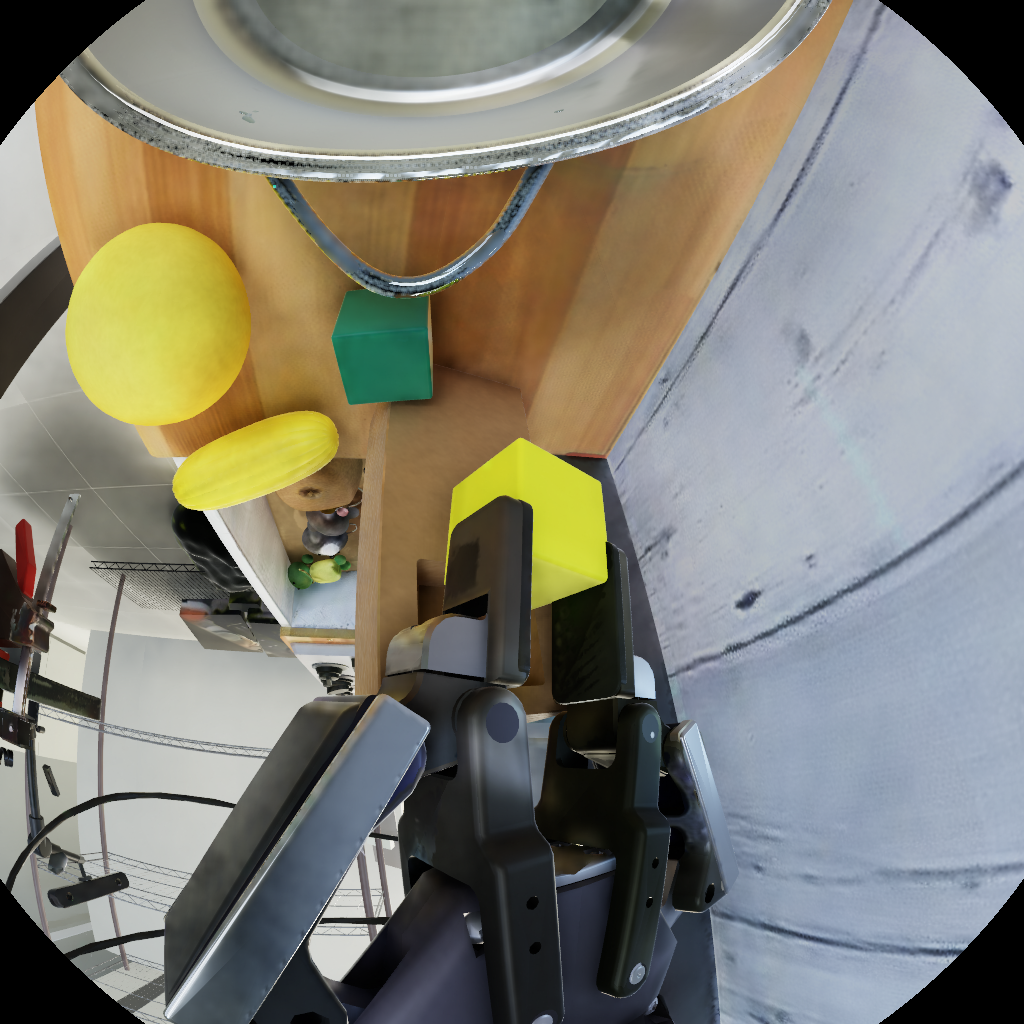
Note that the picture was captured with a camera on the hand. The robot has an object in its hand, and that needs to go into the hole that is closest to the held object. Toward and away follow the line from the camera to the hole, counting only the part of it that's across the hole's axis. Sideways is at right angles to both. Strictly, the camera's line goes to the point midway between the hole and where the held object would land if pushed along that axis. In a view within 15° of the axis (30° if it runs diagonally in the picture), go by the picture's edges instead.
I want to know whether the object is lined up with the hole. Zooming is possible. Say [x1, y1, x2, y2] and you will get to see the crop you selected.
[300, 300, 740, 740]
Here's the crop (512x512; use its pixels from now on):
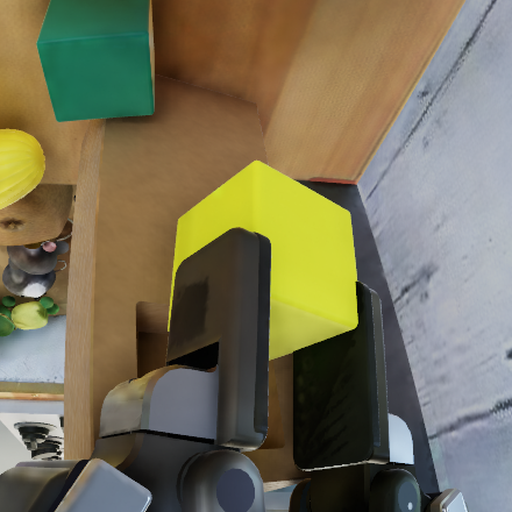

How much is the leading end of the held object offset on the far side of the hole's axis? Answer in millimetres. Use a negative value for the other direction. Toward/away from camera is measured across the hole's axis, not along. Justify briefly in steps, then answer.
Leading end at [222, 291], hole at [210, 376]
Gap along the axis ≈ 6.6 mm
Pushed straight in, it lands at [211, 303]
Its miss has a component of 51.4 px away from the camera
Scale that way ≈ 3.5 px/mm
Offset = 51.4 / 3.5 = 14.7 mm
Answer: 14.7

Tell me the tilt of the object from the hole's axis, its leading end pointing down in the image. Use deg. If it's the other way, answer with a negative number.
-13

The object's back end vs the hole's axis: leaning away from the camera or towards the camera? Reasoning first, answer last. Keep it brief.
Leading end at [222, 291]
20 mm back along its center line: [280, 260]
If it were straight, that would be at [263, 248]
The difference has a component of 5.5 px away from the camera
At about 3.41 px/mm, that's 5.5 / 3.41 = 1.6 mm
Its back end leans asin(1.6 / 20) = 5° that way, so its leading end points towards the camera
Answer: away

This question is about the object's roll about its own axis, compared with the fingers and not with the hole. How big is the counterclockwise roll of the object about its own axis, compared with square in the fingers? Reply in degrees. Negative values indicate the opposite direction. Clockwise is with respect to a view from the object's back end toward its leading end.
1

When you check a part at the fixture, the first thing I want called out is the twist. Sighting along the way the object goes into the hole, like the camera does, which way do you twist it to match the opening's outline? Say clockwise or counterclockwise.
counterclockwise

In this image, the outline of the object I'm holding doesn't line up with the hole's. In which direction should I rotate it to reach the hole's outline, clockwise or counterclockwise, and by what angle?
Counterclockwise, 5°.

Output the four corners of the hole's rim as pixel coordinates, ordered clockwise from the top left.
[135, 300], [266, 315], [285, 448], [140, 450]

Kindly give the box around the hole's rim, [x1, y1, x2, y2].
[135, 300, 285, 450]

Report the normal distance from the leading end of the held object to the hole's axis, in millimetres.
19.4
